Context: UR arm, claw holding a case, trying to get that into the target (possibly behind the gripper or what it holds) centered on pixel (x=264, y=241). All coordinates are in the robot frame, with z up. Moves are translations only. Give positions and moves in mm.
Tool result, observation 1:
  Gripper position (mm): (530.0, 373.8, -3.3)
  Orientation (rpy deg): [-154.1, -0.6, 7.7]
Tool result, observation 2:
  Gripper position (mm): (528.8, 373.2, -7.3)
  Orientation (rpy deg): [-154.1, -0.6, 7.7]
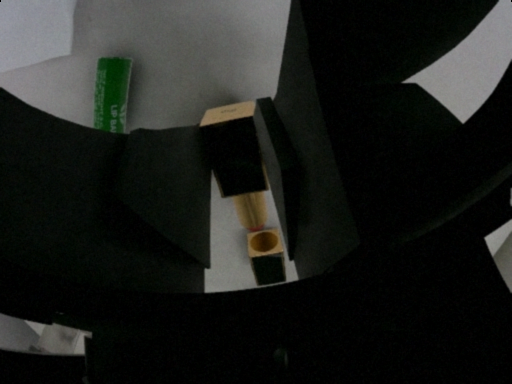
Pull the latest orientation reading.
[-154.1, -0.6, 7.7]
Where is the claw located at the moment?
(528.8, 373.2, -7.3)
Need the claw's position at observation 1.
(530.0, 373.8, -3.3)
